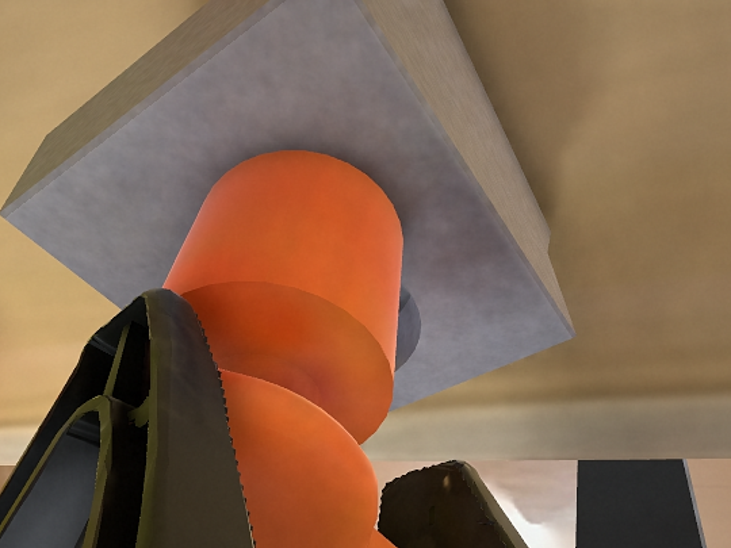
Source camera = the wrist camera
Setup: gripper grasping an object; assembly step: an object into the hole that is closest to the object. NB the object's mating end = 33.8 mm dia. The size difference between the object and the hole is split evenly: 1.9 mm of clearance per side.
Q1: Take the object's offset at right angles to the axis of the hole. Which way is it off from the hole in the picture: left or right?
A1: Left

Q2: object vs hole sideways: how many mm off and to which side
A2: 4 mm, left

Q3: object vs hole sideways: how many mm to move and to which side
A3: 4 mm, right

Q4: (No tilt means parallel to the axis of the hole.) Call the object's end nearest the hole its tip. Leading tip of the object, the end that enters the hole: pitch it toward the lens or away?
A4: Toward the lens

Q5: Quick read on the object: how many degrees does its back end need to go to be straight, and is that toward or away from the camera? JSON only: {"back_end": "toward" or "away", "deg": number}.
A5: {"back_end": "away", "deg": 5}

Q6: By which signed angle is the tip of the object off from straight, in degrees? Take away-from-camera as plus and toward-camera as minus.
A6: +5°

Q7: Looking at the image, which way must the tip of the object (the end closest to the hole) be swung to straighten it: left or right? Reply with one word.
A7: left

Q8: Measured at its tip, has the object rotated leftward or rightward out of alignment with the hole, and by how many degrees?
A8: Rightward, 4°

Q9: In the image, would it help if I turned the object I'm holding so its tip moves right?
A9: No

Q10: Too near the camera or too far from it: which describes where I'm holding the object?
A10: Too near the camera.

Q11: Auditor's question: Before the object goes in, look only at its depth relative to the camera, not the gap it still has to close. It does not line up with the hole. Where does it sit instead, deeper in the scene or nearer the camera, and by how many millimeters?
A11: Nearer the camera, 22 mm
